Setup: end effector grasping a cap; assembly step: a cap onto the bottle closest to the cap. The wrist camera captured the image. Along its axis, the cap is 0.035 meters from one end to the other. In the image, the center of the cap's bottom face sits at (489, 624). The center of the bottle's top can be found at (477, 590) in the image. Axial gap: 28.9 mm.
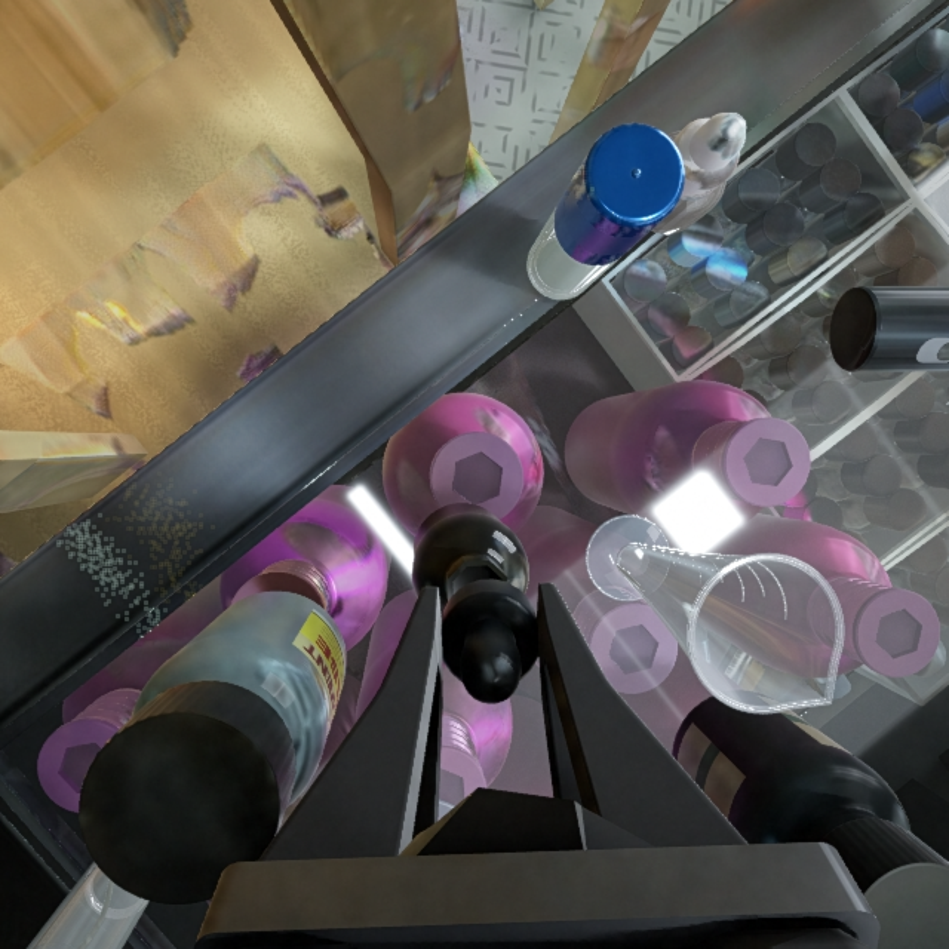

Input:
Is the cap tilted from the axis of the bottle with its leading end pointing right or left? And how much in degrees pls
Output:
right, 5 degrees
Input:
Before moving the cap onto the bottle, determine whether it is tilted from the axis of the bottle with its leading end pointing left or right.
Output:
right
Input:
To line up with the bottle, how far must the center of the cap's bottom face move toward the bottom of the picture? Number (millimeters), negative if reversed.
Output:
-2.2
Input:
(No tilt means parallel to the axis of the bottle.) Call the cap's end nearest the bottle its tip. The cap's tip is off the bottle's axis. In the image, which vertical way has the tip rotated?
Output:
Up
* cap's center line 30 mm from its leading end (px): (490, 673)
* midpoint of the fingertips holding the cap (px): (488, 602)
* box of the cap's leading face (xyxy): [441, 578, 536, 670]
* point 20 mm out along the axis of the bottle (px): (484, 606)
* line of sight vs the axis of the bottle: 12 degrees
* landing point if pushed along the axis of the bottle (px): (478, 598)
